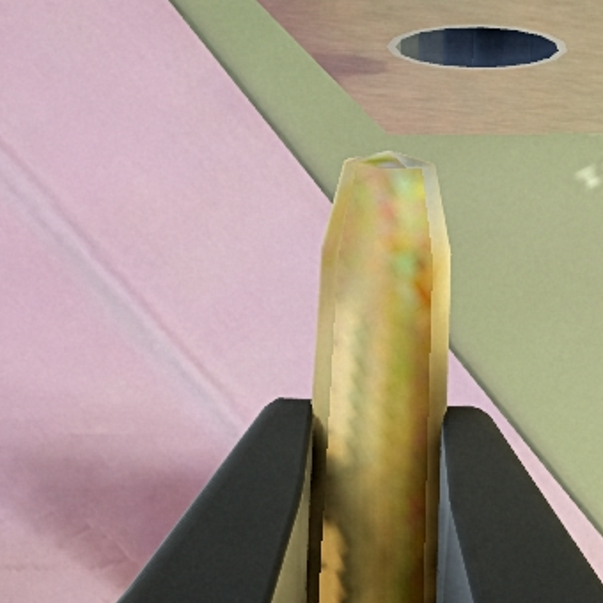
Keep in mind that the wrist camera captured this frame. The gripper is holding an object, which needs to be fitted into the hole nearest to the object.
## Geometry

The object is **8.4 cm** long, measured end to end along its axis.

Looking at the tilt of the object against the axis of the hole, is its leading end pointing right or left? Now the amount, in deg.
Right, 1°
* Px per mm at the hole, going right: 15.7
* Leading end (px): [390, 150]
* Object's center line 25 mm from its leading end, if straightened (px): [379, 543]
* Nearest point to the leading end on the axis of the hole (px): [475, 139]
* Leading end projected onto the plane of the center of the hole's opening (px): [392, 63]
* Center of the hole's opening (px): [477, 48]
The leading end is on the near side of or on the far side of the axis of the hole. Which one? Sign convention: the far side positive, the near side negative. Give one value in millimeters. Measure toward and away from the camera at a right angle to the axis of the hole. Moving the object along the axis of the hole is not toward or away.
5
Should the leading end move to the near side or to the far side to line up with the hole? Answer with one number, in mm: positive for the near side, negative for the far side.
5
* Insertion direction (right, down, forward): [0.03, -0.98, 0.21]
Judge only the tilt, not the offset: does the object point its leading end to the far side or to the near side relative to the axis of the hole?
Near side
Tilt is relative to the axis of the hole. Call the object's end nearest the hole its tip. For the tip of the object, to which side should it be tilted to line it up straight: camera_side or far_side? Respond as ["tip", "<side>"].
["tip", "far_side"]
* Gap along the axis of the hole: 6 mm
